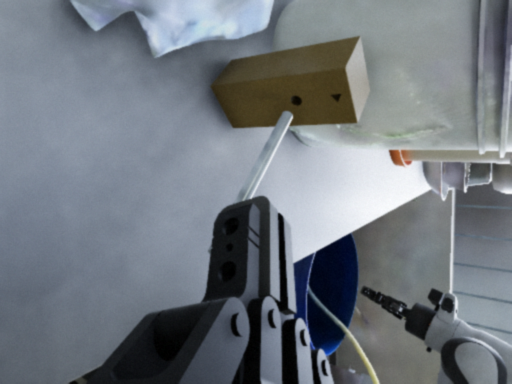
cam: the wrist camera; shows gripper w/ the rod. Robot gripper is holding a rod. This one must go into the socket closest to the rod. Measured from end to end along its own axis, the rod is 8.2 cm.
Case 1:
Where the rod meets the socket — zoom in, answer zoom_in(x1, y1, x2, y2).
zoom_in(240, 80, 340, 180)
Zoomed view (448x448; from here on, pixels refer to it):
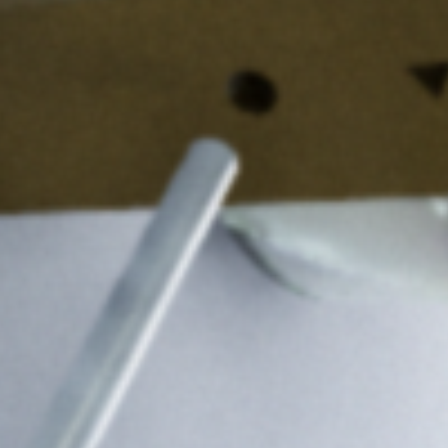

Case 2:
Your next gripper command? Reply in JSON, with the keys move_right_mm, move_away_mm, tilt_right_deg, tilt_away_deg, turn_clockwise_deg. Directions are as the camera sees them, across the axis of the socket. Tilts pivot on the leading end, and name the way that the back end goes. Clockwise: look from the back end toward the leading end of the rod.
{"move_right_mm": 0.1, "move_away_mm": -0.4, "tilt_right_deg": -1, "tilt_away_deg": 0, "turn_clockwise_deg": 0}

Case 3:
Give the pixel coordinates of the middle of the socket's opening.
[251, 92]

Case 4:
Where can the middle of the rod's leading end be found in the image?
[213, 158]

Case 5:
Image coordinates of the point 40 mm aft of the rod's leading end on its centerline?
[77, 416]

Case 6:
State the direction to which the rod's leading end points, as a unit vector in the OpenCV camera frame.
[0.39, -0.76, 0.52]

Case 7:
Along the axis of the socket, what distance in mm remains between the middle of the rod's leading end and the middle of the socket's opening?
11.9 mm

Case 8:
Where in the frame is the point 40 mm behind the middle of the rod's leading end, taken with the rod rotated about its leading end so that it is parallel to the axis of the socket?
[69, 414]

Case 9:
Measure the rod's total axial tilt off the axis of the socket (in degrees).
1°
